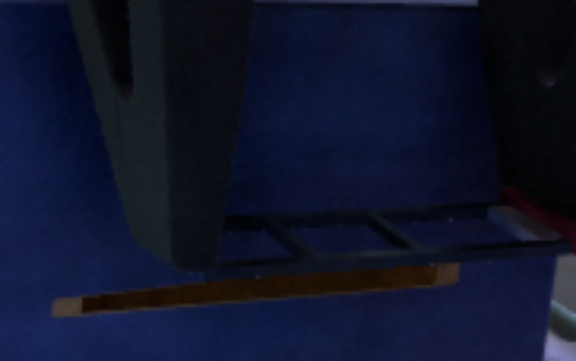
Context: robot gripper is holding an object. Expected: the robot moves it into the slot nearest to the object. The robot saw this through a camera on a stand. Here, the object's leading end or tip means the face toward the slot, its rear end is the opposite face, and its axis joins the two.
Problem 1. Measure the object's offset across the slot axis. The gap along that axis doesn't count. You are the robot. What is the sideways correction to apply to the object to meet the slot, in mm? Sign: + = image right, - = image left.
-4 mm
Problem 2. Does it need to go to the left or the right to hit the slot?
left
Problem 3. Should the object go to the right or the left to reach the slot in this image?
The left
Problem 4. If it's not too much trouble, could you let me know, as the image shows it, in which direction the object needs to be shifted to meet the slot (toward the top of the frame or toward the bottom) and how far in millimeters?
Toward the bottom of the frame, 12 mm
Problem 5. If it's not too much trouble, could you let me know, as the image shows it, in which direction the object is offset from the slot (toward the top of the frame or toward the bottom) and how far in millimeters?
Toward the top of the frame, 12 mm
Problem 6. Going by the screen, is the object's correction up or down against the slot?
The correction is down on the screen.
